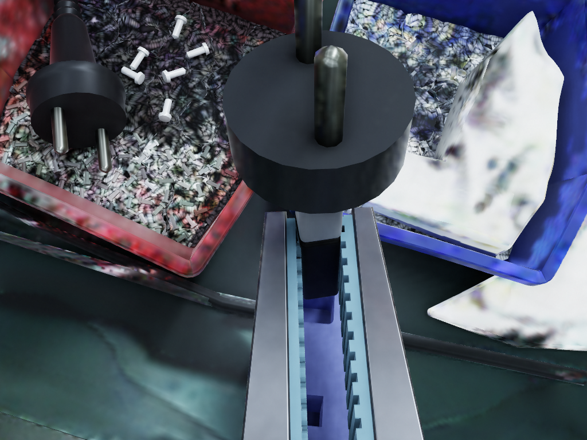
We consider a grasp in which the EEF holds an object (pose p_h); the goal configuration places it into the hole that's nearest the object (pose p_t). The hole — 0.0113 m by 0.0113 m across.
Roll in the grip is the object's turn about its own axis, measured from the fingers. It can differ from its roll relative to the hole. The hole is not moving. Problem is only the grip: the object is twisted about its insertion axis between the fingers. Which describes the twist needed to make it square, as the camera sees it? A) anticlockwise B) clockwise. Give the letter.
B
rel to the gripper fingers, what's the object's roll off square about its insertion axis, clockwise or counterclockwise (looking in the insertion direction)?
counterclockwise
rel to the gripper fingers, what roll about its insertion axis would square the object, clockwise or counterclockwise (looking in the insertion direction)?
clockwise
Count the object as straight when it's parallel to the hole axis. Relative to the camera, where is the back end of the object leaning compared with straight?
Toward the camera
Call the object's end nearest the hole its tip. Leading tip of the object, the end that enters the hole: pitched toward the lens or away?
Away
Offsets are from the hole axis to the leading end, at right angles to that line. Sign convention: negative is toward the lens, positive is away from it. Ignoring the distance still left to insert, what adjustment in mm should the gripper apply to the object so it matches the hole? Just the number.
3.0
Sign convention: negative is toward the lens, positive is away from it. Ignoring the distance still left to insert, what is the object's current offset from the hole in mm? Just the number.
-3.0
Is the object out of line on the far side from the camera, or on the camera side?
On the camera side, 3.0 mm.
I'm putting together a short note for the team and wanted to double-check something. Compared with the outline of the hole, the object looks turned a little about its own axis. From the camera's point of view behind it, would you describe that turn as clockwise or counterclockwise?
Counterclockwise
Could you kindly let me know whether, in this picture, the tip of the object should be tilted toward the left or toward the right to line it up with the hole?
The tip should be tilted toward the left.
